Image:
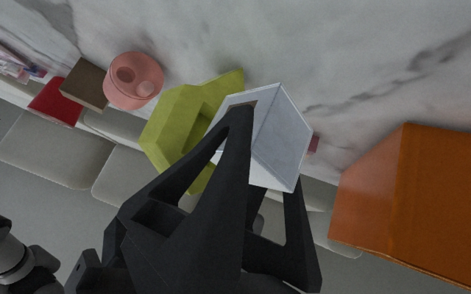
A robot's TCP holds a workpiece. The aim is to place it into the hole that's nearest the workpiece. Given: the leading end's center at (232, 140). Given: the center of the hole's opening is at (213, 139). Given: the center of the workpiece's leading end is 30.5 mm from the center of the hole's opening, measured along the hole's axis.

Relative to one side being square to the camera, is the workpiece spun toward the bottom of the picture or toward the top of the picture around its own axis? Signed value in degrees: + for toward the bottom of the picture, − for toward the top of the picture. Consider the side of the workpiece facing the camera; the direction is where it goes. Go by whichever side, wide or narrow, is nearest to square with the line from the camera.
-33

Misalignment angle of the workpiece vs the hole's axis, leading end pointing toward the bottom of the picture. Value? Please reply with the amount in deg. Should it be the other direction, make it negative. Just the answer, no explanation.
+1

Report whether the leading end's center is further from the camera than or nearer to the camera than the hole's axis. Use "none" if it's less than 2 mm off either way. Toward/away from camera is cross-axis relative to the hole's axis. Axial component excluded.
nearer

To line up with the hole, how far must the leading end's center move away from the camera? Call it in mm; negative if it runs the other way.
+7.2

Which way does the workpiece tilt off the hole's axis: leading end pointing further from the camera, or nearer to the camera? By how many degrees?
further, 1°

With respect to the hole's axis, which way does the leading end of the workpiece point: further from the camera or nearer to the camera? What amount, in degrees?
further, 1°

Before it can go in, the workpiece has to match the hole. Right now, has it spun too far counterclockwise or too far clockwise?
clockwise

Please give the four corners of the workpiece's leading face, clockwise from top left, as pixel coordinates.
(225, 95), (260, 132), (239, 182), (194, 150)

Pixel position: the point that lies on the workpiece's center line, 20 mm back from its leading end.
(254, 140)

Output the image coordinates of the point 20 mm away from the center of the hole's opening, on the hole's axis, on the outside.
(230, 139)

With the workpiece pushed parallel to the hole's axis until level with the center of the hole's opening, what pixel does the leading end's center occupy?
(206, 139)
